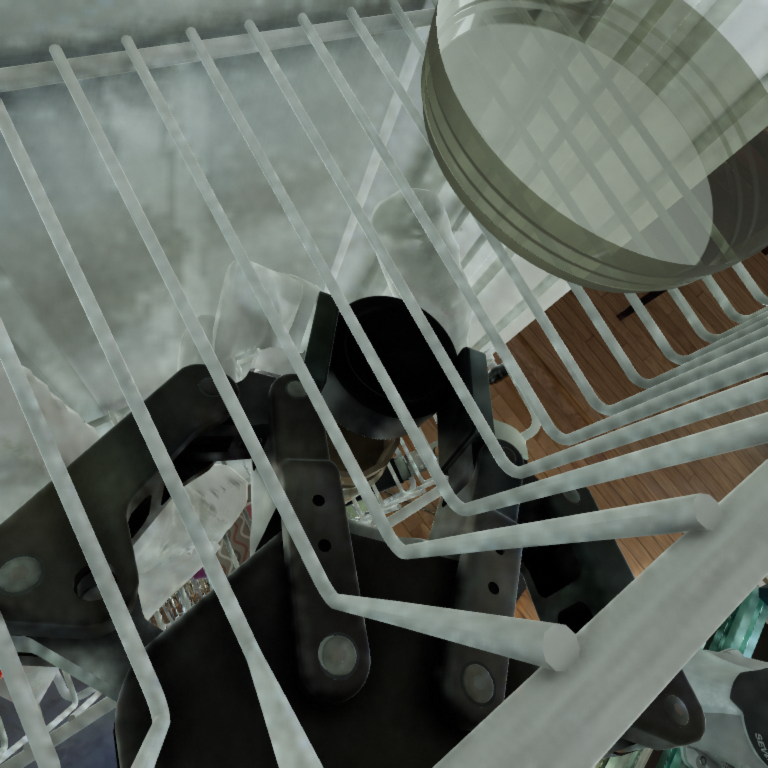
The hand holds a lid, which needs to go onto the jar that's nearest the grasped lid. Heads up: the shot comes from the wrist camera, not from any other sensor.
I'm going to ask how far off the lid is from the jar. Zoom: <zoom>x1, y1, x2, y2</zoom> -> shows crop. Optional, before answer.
<zoom>200, 270, 440, 510</zoom>
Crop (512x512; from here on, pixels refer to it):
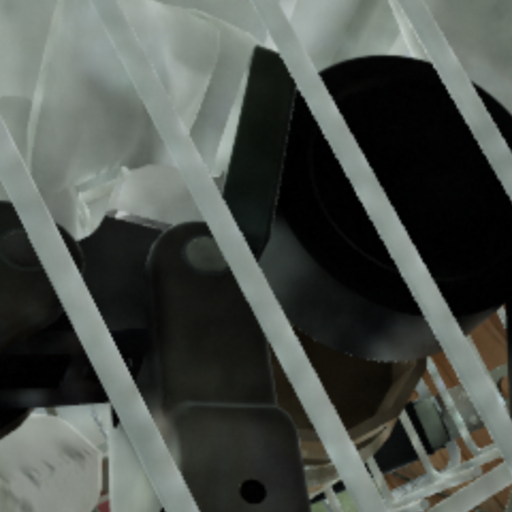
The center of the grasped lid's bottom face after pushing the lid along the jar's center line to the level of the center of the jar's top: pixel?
[347, 270]
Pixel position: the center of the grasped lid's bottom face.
[374, 232]
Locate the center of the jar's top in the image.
[320, 330]
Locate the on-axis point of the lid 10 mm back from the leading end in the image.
[397, 203]
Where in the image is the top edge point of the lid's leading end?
[370, 116]
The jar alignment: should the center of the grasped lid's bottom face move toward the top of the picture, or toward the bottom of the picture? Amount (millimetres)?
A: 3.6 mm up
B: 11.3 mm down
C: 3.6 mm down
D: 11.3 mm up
B
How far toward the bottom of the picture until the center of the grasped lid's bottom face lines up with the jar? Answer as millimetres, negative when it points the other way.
11.3
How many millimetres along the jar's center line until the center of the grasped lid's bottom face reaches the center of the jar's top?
18.5 mm
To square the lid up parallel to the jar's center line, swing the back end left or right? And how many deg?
5° left
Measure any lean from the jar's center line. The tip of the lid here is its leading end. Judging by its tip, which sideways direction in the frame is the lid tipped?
Left
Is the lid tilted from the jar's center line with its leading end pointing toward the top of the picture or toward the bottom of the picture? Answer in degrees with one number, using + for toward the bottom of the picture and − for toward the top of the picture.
6
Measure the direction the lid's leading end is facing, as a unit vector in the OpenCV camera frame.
[-0.35, 0.44, 0.82]
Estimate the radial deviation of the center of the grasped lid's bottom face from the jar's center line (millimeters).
12.2
